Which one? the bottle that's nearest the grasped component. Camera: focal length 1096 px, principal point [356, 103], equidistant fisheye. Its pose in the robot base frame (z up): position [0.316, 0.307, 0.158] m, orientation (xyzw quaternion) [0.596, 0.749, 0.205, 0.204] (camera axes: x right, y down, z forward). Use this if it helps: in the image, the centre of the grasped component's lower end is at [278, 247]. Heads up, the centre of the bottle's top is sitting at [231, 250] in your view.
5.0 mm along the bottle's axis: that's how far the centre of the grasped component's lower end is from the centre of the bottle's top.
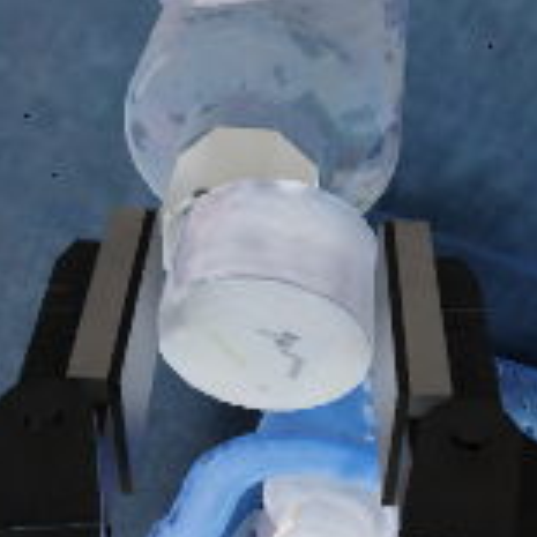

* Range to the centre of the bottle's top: 18.7 cm
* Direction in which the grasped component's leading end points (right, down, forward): [0.07, -0.64, 0.77]
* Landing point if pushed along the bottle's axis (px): [282, 228]
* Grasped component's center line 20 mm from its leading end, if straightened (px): [263, 335]

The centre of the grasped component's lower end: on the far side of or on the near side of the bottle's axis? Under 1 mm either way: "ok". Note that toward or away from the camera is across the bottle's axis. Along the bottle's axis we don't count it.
Near side

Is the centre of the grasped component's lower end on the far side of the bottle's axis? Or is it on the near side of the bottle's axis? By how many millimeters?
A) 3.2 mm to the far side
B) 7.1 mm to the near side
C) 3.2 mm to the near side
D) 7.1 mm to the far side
B

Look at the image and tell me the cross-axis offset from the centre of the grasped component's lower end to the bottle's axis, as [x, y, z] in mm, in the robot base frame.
[7.1, -7.6, 0.0]

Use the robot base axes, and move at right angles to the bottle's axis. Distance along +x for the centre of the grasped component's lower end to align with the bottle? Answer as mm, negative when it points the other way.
7.1

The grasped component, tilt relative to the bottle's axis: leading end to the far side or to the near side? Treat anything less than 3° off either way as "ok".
Near side

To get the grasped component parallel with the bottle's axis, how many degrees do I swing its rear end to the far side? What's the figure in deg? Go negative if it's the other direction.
-6

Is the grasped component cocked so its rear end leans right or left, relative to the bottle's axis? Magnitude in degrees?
Right, 1°

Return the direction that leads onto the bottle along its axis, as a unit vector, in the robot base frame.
[0.00, 0.00, -1.00]
